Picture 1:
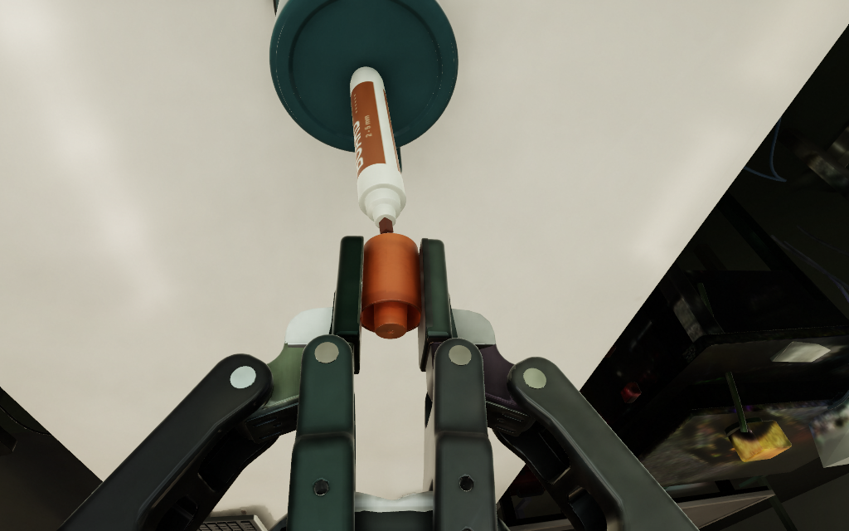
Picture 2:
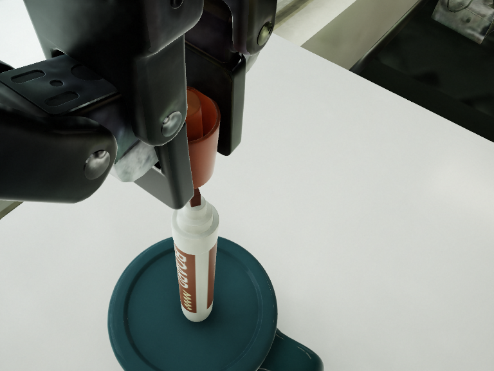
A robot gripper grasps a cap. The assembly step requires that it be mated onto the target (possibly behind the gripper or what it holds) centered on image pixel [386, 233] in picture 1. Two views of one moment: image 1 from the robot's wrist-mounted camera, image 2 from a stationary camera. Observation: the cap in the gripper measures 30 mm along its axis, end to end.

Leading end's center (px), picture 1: (390, 250)
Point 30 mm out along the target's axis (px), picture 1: (396, 301)
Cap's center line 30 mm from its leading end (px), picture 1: (390, 331)
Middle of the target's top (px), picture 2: (194, 192)
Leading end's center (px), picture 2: (185, 165)
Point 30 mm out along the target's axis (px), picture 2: (193, 130)
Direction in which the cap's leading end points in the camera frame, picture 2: [-0.10, 0.48, 0.87]
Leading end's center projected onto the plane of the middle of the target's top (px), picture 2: (186, 187)
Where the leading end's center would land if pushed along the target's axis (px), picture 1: (387, 226)
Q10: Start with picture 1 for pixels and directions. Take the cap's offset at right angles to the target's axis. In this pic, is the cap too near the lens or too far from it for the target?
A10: Too near
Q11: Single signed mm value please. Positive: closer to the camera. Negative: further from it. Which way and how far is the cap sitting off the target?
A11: 3.4
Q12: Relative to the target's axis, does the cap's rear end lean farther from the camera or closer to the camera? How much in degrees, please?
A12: Farther, 4°
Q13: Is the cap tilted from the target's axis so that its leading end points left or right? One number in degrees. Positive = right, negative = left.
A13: 6
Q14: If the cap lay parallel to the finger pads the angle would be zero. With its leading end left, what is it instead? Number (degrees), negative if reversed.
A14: 1
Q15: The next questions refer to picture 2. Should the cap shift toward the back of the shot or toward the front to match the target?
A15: Toward the front
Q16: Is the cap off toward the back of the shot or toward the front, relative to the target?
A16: Toward the back
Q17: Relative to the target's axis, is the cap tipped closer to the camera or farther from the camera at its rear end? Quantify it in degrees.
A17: Closer, 7°
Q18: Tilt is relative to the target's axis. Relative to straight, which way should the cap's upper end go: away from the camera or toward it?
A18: Its upper end should go away from the camera.
